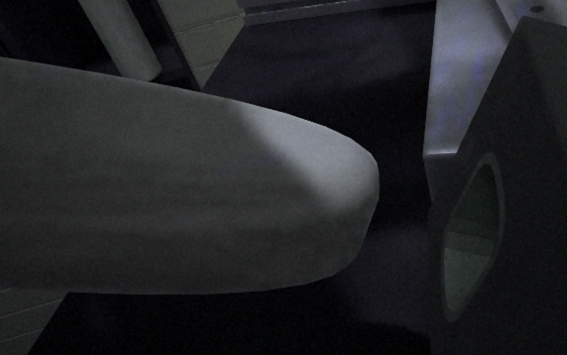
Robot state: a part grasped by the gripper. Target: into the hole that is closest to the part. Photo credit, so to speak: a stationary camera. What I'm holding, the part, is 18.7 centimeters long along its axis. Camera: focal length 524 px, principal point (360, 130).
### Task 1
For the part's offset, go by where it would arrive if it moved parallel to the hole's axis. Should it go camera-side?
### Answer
No.
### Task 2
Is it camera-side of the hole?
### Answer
Yes.
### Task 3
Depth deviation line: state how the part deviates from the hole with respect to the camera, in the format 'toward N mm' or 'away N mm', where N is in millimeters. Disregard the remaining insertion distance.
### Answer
toward 10.8 mm
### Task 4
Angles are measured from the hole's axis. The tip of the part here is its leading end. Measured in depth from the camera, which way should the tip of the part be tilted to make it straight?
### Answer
Toward the camera
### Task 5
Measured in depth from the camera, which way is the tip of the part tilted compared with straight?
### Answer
Away from the camera
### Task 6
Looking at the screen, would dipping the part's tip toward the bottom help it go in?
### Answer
Yes
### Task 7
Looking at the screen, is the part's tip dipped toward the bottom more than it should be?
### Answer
No
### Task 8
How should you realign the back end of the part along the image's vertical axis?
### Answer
Tilt it up
